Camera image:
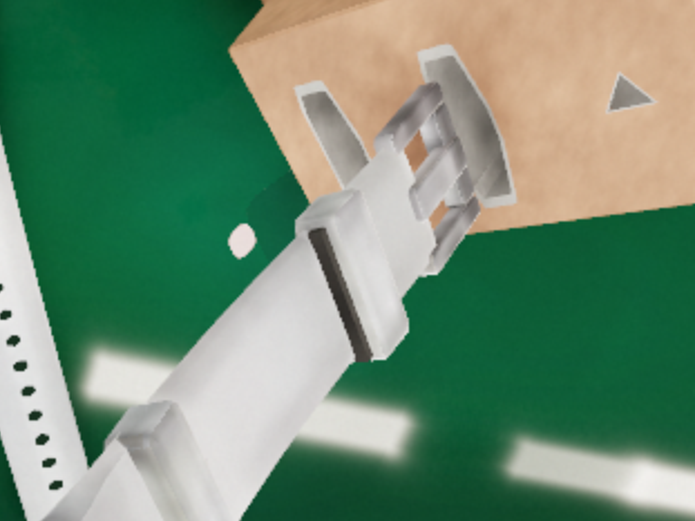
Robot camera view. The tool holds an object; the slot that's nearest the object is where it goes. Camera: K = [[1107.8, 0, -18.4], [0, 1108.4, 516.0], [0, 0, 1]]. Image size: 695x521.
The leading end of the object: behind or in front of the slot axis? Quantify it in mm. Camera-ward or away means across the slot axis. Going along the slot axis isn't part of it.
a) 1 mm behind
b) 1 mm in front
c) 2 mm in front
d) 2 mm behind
b
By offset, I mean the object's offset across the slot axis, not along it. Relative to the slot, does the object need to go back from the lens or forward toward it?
Back from the lens, 1 mm.
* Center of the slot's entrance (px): (472, 129)
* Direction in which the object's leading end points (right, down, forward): [0.59, -0.60, 0.54]
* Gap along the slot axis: 5 mm
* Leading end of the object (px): (456, 147)
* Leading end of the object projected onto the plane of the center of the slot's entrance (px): (472, 124)
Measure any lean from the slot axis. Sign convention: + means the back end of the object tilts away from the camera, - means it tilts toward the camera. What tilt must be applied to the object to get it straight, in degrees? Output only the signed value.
+13
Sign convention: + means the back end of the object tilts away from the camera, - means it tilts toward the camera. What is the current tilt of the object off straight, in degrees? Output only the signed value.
-13
